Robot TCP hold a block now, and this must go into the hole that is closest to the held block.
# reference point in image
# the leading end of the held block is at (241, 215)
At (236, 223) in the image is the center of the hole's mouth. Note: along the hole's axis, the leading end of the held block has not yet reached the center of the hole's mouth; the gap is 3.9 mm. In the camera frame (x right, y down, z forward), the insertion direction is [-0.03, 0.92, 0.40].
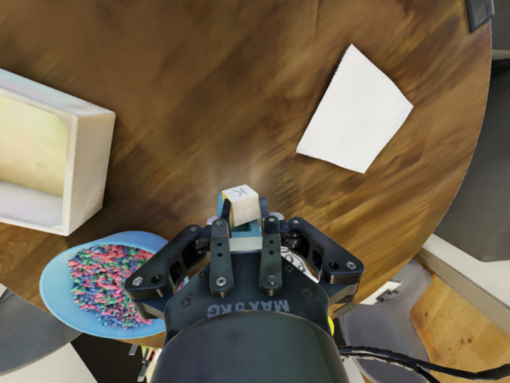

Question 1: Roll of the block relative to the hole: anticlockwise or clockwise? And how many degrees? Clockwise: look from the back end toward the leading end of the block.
anticlockwise, 22 degrees
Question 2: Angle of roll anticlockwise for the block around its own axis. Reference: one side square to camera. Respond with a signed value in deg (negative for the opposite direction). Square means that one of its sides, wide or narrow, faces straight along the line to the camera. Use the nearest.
23
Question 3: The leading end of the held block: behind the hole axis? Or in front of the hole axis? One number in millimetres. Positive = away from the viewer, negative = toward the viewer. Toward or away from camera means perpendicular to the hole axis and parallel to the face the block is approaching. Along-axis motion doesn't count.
8.9
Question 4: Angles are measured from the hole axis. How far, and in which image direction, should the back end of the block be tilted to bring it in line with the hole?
5° to the right
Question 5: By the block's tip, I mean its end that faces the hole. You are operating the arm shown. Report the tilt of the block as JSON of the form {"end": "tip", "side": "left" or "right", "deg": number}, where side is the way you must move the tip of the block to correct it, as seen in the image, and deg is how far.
{"end": "tip", "side": "left", "deg": 5}
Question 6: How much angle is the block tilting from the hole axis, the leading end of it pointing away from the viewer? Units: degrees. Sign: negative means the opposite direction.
3
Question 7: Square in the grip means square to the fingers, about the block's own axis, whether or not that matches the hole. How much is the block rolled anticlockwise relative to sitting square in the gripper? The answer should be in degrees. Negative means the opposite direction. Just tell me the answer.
26
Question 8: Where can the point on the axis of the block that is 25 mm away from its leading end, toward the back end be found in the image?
(239, 196)
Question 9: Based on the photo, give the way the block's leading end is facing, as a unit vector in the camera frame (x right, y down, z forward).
[0.05, 0.89, 0.46]
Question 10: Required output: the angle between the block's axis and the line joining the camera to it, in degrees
56 degrees
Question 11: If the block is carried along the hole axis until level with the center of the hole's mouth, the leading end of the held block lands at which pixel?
(241, 219)
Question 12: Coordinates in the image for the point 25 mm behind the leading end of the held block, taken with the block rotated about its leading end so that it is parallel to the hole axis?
(241, 195)
